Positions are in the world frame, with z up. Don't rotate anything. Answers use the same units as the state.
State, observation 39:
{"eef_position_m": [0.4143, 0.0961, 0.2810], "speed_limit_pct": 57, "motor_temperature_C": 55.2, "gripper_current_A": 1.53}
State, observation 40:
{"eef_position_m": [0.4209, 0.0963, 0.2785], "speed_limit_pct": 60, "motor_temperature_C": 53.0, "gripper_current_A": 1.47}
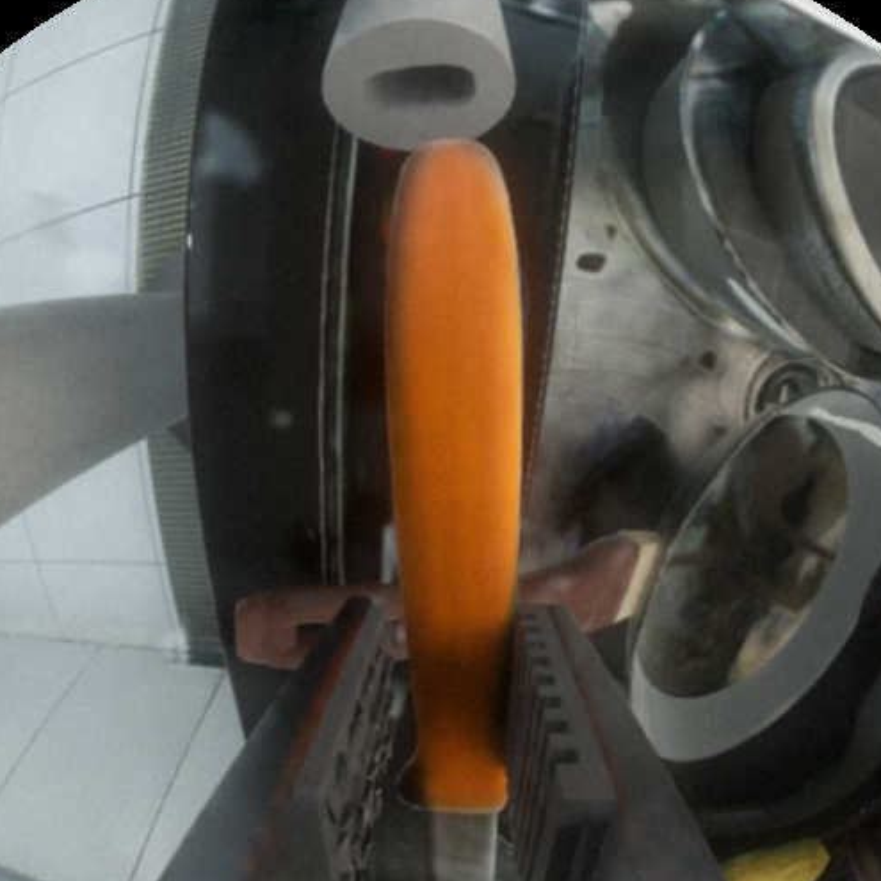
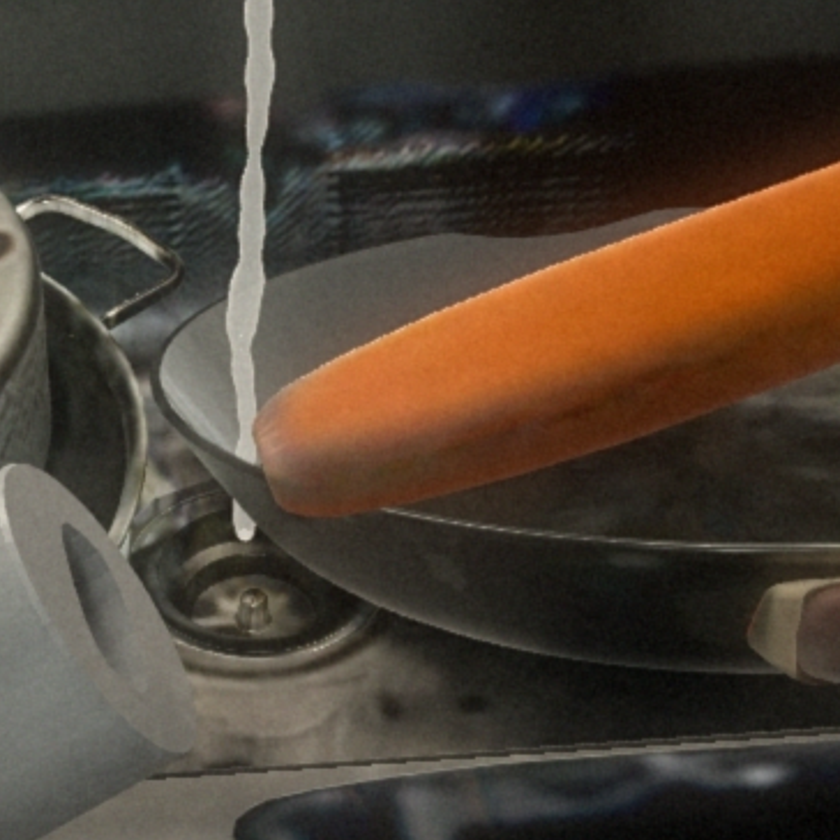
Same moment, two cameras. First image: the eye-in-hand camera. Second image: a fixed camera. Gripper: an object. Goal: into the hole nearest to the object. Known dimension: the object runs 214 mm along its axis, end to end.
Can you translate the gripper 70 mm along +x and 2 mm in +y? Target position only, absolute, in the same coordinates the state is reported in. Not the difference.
[0.4909, 0.0983, 0.2785]
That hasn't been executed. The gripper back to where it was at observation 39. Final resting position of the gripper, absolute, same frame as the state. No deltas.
[0.4143, 0.0961, 0.2810]
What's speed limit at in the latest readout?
60%
